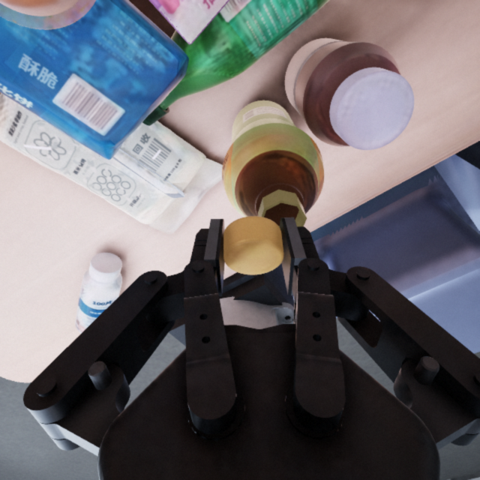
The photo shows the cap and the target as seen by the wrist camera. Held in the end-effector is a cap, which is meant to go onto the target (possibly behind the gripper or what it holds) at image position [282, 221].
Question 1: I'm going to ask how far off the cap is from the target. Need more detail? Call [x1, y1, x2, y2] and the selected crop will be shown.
[160, 160, 320, 320]
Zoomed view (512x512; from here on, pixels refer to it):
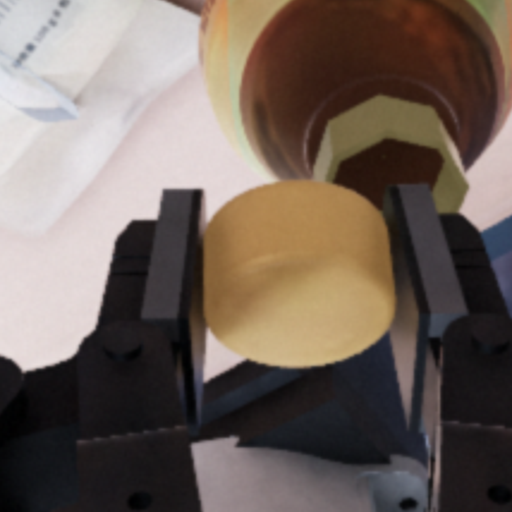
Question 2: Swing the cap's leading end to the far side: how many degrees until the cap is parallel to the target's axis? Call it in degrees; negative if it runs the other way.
16
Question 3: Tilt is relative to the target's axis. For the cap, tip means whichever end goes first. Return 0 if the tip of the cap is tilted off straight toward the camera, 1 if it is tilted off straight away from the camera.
0
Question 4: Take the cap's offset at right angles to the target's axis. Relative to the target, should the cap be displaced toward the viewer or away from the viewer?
Toward the viewer
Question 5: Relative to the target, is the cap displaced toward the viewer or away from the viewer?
Away from the viewer
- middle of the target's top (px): (392, 197)
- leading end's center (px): (295, 239)
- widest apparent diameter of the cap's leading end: 185 px
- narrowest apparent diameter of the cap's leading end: 119 px
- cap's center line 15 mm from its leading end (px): (299, 312)
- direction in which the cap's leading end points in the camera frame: [-0.02, -0.78, 0.63]
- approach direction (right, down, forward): [0.01, -0.57, 0.82]
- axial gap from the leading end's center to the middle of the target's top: 5.1 mm
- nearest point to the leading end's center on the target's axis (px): (395, 213)
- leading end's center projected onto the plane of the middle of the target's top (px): (294, 222)
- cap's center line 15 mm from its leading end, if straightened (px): (297, 293)
